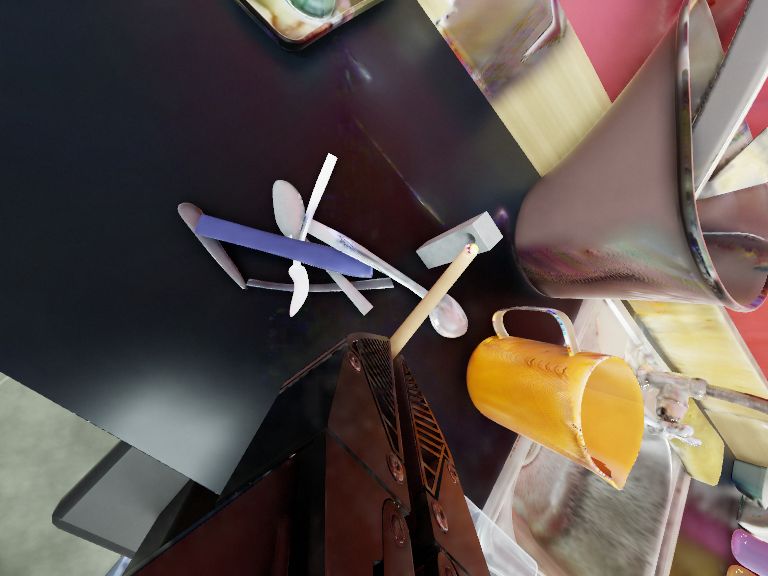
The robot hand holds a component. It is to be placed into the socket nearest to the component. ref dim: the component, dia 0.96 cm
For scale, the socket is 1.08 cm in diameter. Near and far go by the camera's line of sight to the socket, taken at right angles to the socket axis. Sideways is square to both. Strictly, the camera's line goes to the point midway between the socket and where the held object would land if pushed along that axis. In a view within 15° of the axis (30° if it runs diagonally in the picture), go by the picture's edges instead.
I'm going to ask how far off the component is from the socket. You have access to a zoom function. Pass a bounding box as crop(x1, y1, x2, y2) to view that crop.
crop(400, 190, 500, 290)
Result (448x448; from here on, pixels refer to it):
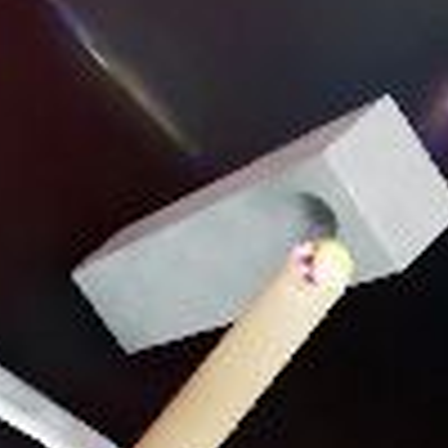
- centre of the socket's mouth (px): [308, 220]
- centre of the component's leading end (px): [332, 254]
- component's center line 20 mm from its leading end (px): [275, 324]
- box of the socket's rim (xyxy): [279, 190, 338, 248]
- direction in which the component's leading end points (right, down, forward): [0.61, -0.60, 0.51]
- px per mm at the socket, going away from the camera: 4.5
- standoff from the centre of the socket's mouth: 4 mm
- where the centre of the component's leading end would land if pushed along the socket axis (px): [345, 241]

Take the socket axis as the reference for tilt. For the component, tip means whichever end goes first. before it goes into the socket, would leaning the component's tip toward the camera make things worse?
no

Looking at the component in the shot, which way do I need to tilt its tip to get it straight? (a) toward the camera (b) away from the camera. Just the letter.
a
